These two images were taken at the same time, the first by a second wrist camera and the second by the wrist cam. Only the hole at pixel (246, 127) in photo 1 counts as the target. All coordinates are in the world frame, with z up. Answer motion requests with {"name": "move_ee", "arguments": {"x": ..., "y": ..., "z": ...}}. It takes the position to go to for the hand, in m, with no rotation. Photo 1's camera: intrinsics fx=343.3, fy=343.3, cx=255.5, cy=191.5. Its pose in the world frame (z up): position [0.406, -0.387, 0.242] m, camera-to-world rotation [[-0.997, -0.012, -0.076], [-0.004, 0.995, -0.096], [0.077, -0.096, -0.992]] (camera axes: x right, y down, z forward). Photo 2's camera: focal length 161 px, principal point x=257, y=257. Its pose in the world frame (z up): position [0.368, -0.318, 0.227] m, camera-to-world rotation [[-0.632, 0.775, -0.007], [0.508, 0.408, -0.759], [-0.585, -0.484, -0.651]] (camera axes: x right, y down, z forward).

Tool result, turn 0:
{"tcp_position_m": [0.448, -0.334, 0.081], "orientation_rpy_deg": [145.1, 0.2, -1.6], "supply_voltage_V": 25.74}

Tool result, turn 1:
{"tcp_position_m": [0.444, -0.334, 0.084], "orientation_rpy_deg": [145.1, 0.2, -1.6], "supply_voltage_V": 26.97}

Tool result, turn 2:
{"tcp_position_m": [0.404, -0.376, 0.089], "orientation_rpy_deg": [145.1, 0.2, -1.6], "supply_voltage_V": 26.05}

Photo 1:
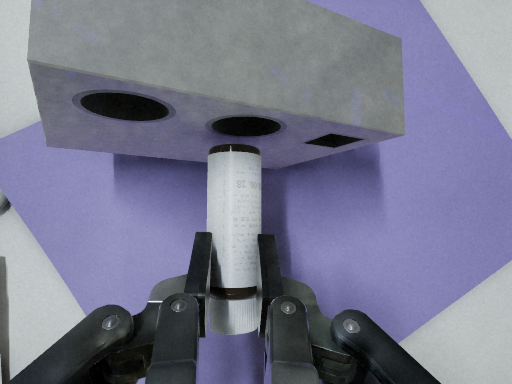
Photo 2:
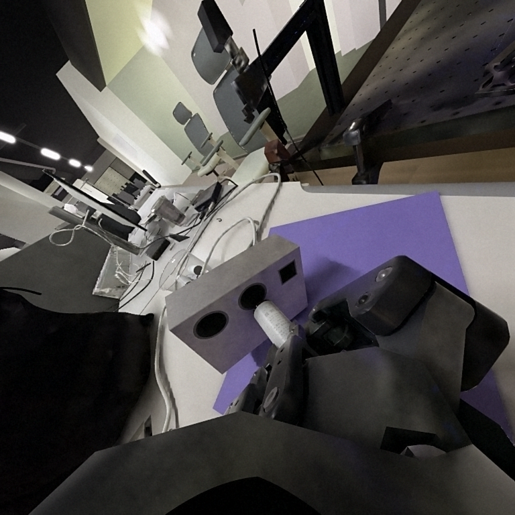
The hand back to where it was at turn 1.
{"name": "move_ee", "arguments": {"x": 0.444, "y": -0.334, "z": 0.084}}
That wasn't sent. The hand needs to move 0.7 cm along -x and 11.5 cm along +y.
{"name": "move_ee", "arguments": {"x": 0.397, "y": -0.261, "z": 0.089}}
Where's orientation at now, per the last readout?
[145.1, 0.2, -1.6]
